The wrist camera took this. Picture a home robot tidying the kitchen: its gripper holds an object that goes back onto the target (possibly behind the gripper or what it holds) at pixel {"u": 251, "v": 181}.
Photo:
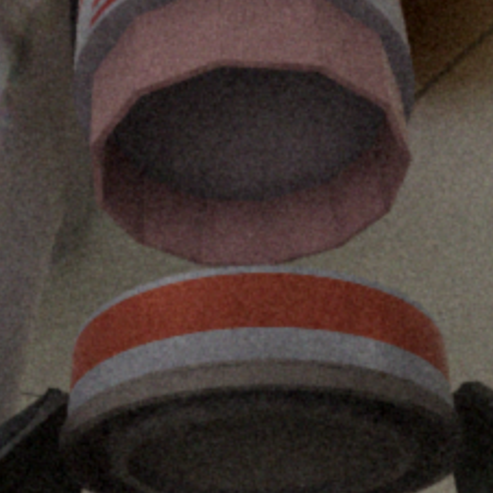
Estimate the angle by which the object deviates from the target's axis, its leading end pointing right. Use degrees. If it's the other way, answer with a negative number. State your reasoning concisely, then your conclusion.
Leading end at [261, 364]
20 mm back along its center line: [264, 466]
If it were straight, that would be at [268, 466]
The difference has a component of 3.7 px left
At about 5.7 px/mm, that's 3.7 / 5.7 = 0.6 mm
Its rear end leans asin(0.6 / 20) = 2° that way, so its leading end points right
Final answer: 2

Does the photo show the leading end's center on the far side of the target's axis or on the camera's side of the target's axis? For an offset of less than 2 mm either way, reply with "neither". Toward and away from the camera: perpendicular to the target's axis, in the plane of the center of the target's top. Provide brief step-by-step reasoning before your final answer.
Leading end at [261, 364], target at [251, 181]
Gap along the axis ≈ 33.5 mm
Pushed straight on, it lands at [252, 217]
Its miss has a component of 35.9 px away from the camera
Scale that way ≈ 3.12 px/mm
Offset = 35.9 / 3.12 = 11.5 mm
Final answer: far side

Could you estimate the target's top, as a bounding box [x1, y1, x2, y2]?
[90, 59, 409, 267]

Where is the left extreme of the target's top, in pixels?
[91, 191]

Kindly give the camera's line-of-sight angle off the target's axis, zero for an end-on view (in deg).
51°

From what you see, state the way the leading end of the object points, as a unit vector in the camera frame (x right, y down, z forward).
[-0.04, -0.90, 0.44]

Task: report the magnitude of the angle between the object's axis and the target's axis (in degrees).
2°
